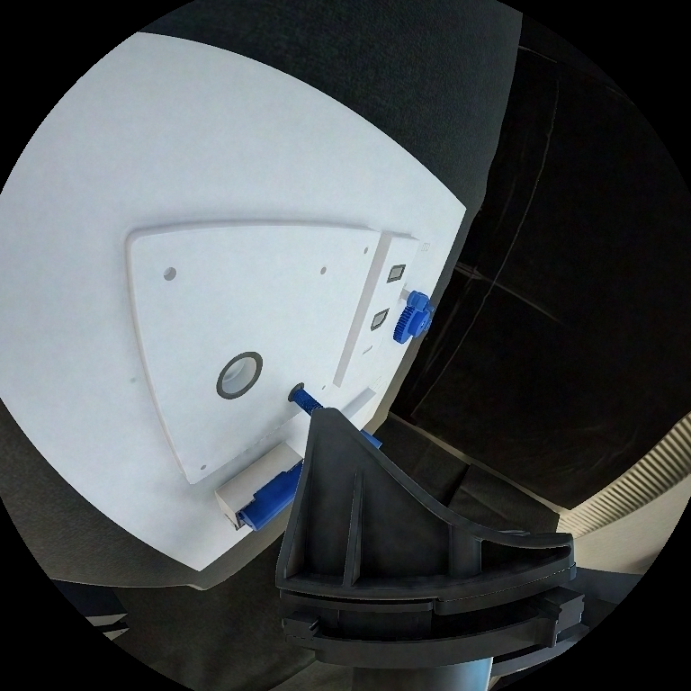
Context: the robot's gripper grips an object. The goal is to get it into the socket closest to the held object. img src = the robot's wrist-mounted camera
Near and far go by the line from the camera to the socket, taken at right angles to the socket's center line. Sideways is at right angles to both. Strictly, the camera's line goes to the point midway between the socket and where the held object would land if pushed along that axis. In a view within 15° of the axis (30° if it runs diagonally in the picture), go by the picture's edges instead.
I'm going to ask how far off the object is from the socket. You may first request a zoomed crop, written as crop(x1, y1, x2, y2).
crop(260, 350, 360, 450)
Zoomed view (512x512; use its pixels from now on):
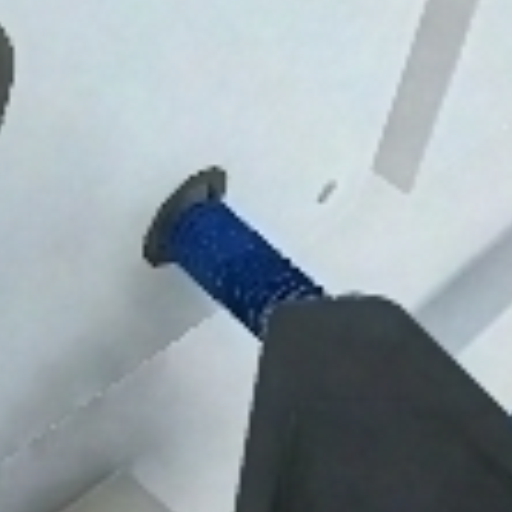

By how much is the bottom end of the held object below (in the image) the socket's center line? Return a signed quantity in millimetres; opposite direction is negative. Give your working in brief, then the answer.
Leading end at (195, 228), socket at (185, 217)
Gap along the axis ≈ 1.7 mm
Pushed straight in, it lands at (183, 219)
Its miss has a component of 3.1 px down in the image
Scale that way ≈ 9.38 px/mm
Offset = 3.1 / 9.38 = 0.3 mm
Answer: 0.3
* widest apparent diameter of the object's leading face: 77 px
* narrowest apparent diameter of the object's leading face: 44 px
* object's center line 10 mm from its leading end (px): (256, 283)
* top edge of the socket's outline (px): (212, 185)
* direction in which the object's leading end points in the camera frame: [-0.71, -0.45, 0.54]
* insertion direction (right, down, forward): [-0.78, -0.50, 0.37]
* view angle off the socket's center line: 66 deg
